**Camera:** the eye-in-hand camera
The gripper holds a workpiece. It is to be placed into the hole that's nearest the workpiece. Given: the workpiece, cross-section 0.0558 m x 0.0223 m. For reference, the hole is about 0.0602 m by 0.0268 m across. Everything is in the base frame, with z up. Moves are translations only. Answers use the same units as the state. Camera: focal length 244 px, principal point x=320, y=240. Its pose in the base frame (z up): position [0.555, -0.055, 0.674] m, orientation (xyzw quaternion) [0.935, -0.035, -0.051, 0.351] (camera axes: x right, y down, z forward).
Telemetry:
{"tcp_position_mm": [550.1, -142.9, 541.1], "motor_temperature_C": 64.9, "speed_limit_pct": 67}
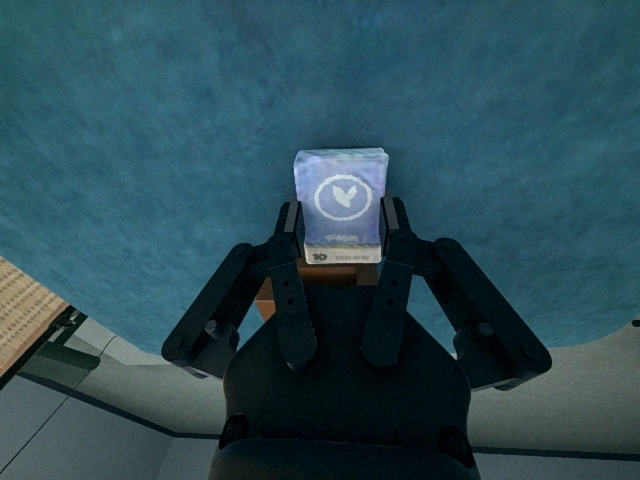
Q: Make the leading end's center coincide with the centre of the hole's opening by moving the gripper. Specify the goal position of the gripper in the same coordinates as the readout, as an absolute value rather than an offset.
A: [531.4, -172.0, 539.2]

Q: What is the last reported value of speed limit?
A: 67%

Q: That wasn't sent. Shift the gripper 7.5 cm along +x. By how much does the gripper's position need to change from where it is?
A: [75.0, 0.0, 0.0]
